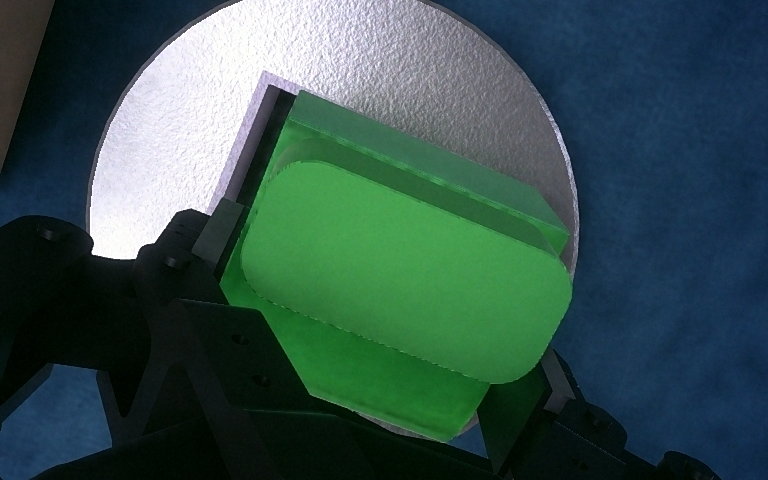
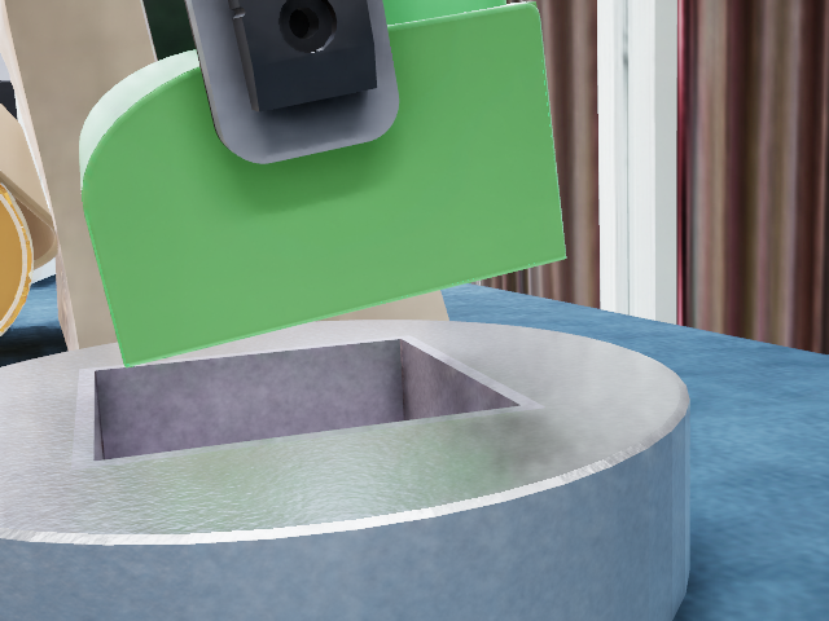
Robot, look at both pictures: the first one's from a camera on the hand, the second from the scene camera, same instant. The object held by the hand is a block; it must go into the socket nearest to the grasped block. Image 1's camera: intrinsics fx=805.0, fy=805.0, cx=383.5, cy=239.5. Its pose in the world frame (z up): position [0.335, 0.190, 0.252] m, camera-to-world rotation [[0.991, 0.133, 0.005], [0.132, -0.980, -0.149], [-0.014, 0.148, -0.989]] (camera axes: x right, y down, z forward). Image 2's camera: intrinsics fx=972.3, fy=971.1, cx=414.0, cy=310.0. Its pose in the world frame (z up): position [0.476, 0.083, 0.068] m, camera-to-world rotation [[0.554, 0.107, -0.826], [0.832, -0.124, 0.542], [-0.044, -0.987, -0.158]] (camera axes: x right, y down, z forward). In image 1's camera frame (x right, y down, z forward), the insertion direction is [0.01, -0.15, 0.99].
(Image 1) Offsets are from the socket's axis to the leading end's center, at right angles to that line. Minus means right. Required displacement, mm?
12 mm
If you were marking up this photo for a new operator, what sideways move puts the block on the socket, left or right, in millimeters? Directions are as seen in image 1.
Left, 12 mm
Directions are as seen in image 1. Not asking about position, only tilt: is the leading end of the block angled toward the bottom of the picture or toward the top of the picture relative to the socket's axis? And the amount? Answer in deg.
10° up
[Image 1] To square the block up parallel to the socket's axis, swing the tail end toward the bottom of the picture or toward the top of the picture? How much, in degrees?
10° up
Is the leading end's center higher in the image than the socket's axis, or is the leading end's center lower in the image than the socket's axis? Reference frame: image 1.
Lower
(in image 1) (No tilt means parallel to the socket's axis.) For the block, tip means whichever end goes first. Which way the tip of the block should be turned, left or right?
It should be turned to the right.
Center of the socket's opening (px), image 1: [331, 235]
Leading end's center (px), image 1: [370, 251]
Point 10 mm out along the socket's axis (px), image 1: [328, 240]
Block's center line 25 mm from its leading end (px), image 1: [372, 289]
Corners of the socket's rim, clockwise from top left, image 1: [268, 83], [481, 176], [390, 379], [184, 293]
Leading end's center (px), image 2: [309, 264]
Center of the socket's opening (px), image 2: [282, 386]
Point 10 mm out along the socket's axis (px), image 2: [278, 330]
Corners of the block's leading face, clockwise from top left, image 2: [108, 268], [424, 198], [568, 259], [124, 369]
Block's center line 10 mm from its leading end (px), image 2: [297, 205]
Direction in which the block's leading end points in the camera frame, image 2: [0.15, 0.94, 0.30]
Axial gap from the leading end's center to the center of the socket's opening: 22 mm
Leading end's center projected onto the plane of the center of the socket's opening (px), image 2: [317, 397]
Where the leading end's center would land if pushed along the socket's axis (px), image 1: [373, 238]
